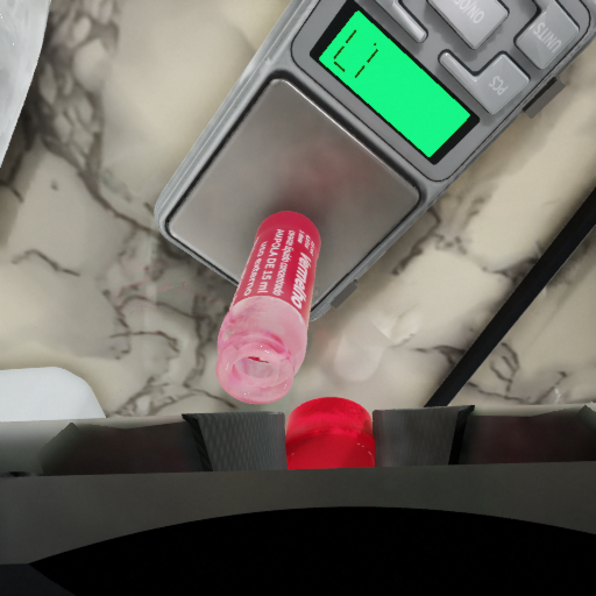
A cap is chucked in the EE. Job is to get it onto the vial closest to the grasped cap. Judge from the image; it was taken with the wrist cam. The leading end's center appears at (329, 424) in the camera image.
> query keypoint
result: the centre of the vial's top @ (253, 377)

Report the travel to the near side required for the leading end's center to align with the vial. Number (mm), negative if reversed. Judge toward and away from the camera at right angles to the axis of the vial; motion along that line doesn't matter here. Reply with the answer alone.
+2

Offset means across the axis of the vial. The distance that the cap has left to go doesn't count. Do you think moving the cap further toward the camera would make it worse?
No

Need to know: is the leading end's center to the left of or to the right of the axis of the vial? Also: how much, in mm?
Right, 16 mm

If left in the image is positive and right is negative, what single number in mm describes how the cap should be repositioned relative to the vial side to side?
+16 mm
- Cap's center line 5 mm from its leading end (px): (330, 446)
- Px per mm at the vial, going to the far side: 3.8

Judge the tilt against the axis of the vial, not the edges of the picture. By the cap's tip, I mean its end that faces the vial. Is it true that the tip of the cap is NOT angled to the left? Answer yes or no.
no

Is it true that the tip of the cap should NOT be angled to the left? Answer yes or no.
yes
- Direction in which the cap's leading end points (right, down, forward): [0.01, -0.61, 0.79]

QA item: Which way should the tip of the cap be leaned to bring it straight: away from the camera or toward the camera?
The tip should be leaned 4.3° away from the camera.

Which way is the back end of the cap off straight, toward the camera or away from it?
Away from the camera, by 4.3°.
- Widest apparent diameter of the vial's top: 79 px
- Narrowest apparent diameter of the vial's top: 60 px
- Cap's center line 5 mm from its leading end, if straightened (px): (327, 445)
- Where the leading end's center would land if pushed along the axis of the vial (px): (331, 398)
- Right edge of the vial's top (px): (293, 383)
